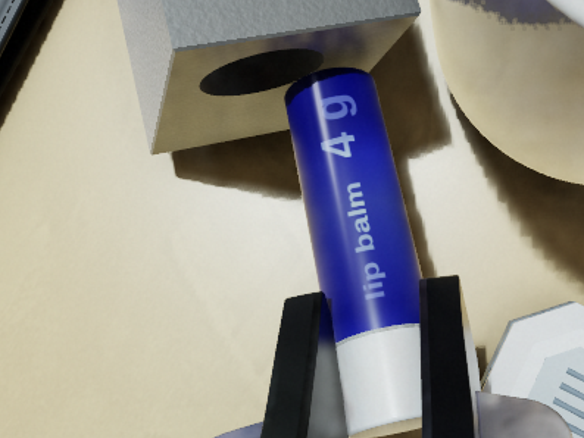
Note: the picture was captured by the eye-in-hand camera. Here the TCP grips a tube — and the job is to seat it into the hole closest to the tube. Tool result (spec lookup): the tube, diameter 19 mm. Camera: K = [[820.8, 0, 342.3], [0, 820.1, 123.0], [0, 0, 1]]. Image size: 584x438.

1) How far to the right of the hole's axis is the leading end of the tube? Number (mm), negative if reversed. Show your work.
Leading end at [329, 90], hole at [262, 73]
Gap along the axis ≈ 3.9 mm
Pushed straight in, it lands at [324, 72]
Its miss has a component of 60.6 px to the right
Scale that way ≈ 4.97 px/mm
Offset = 60.6 / 4.97 = 12.2 mm
Answer: 12.2
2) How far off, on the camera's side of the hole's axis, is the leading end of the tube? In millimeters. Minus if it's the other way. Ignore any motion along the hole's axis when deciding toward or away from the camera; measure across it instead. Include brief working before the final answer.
Leading end at [329, 90], hole at [262, 73]
Gap along the axis ≈ 3.9 mm
Pushed straight in, it lands at [324, 72]
Its miss has a component of 14.2 px further from the camera
Scale that way ≈ 1.41 px/mm
Offset = 14.2 / 1.41 = 10.1 mm
Answer: -10.1
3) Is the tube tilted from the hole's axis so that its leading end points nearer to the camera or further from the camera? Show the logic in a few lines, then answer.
If it were straight, the tube would be seen about 75° from end-on
It's seen about 61° from end-on
Its tail end leans 75 - 61 = 14° nearer to the camera, so its leading end points further from the camera
Answer: further
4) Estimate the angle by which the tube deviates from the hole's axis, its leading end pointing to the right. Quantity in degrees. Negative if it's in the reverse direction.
3
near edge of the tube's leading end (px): [325, 66]
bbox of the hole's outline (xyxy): [199, 48, 324, 95]
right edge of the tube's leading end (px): [374, 80]
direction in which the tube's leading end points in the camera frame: [-0.19, -0.87, 0.45]
